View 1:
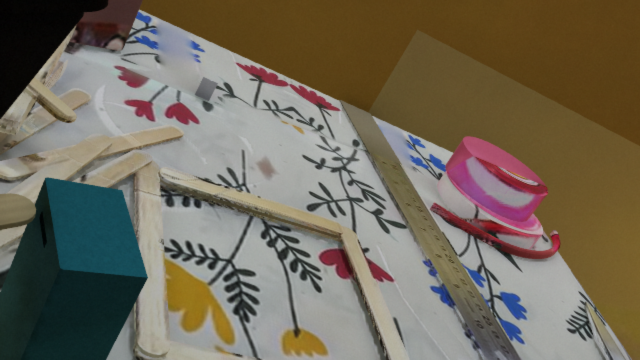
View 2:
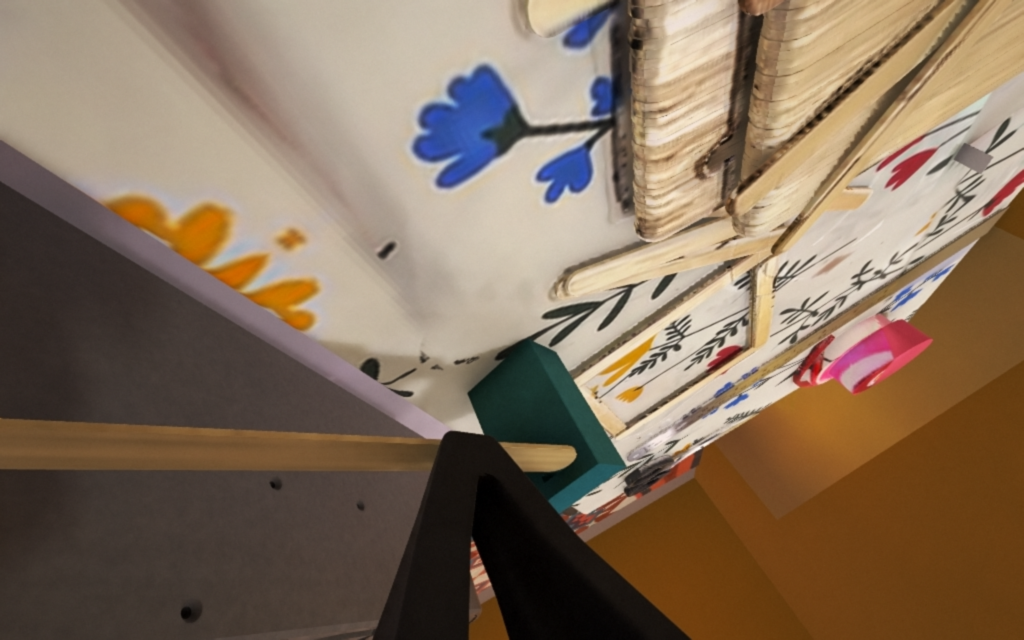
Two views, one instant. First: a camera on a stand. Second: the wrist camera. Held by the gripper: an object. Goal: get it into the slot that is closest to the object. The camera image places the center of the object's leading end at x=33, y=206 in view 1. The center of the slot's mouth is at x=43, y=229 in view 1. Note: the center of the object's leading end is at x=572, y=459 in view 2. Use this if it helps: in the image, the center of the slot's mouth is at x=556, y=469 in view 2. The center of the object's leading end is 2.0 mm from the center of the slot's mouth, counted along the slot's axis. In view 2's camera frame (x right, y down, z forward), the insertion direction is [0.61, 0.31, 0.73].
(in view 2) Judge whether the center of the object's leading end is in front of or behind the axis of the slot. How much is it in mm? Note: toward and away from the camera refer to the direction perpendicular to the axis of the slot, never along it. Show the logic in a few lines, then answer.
View 2: leading end at x=572, y=459, slot at x=556, y=469
View 1: leading end at x=33, y=206, slot at x=43, y=229
Let g be the gap along the axis, d the offset away from view 2's camera, and s the offset downward in view 2
s ≈ -3.6 mm
In view 2 it looks -5.0 mm out along the axis: 0.52 g + 0.85 d + 0.02 s = -5.0
In view 1 it looks 3.3 mm out along the axis: 0.97 g - 0.07 d - 0.24 s = 3.3
Solving: g = 2.0 mm, d = -7.0 mm
Answer: 7.0 mm in front
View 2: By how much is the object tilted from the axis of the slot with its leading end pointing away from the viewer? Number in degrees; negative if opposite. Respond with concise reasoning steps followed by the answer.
If it were straight, the object would be seen about 29° from end-on
It's seen about 49° from end-on
Its tail end leans 49 - 29 = 20° away from the viewer, so its leading end points toward the viewer
Answer: -20
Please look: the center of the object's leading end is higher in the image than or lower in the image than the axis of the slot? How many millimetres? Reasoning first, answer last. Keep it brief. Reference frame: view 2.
Leading end at x=572, y=459, slot at x=556, y=469
Gap along the axis ≈ 2.0 mm
Pushed straight in, it lands at x=575, y=459
Its miss has a component of 11.7 px toward the top of the picture
Scale that way ≈ 3.22 px/mm
Offset = 11.7 / 3.22 = 3.6 mm
Answer: 3.6 mm higher
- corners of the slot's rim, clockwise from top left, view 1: x=42, y=210, x=46, y=241, x=43, y=249, x=39, y=217
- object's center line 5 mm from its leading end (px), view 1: x=14, y=209
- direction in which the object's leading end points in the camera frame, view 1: [0.70, -0.14, 0.70]
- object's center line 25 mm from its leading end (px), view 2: x=506, y=457
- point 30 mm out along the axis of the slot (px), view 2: x=499, y=465
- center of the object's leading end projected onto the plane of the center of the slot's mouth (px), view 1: x=41, y=207
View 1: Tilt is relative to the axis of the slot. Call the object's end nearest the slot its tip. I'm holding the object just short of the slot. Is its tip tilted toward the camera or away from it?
Away from the camera.
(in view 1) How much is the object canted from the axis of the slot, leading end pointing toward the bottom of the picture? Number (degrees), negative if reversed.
-18
